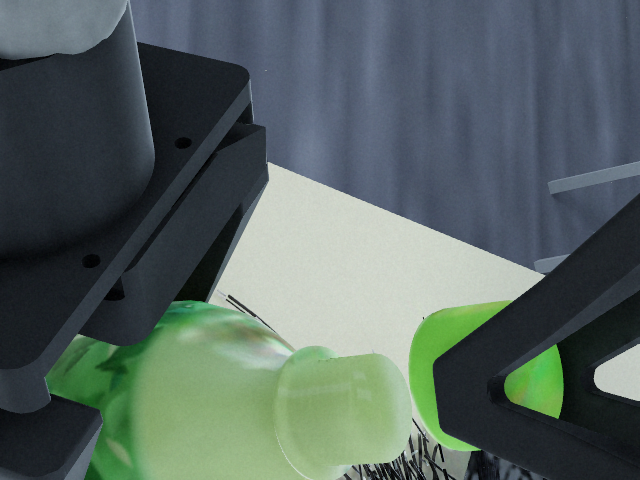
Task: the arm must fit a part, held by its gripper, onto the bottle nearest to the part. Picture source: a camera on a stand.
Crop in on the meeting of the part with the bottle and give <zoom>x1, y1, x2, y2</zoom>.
<zoom>320, 210, 590, 480</zoom>
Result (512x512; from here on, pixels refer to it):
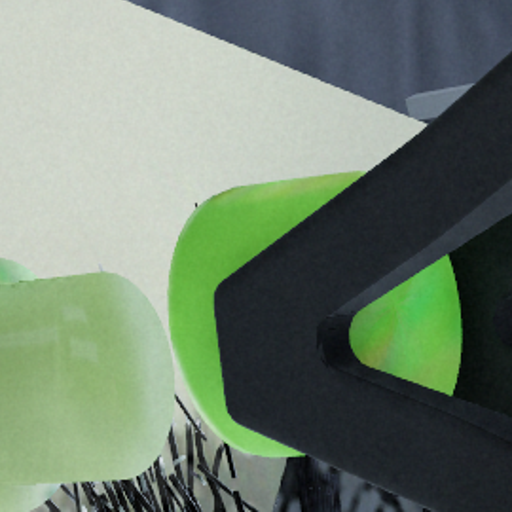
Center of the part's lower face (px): (249, 322)
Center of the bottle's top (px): (114, 374)
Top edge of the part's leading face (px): (230, 188)
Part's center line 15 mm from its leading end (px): (362, 306)
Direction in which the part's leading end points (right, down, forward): [-0.74, 0.19, 0.64]
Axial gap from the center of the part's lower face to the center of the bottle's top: 19.7 mm
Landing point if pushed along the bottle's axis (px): (109, 338)
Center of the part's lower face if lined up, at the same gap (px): (254, 360)
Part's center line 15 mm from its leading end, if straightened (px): (364, 308)

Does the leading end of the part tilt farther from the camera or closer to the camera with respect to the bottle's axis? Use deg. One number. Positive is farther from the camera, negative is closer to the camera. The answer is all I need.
1

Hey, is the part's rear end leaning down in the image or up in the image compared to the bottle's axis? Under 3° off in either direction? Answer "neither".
neither
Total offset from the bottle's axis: 4.2 mm
